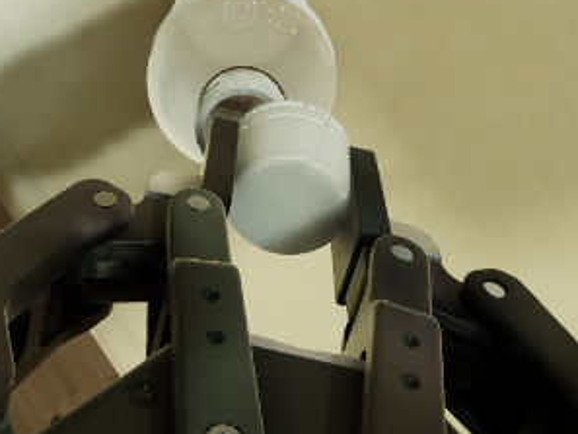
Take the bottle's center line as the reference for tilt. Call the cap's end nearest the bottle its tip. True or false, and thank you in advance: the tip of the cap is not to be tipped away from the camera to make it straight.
False
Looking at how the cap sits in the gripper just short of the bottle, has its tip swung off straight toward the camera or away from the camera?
Its tip has swung 15° toward the camera.
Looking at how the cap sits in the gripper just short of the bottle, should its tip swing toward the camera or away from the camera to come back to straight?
Its tip should swing 15° away from the camera.
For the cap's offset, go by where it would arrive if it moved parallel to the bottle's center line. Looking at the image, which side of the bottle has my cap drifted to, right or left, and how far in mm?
Right, 11.7 mm
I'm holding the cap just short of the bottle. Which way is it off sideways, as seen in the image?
Right.
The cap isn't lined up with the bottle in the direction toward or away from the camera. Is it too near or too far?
Too far
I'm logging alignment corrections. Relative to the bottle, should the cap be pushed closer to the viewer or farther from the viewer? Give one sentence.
It should be pushed closer to the viewer.
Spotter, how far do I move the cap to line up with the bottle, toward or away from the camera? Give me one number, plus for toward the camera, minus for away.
+4.7 mm
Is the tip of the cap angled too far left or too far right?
Too far right
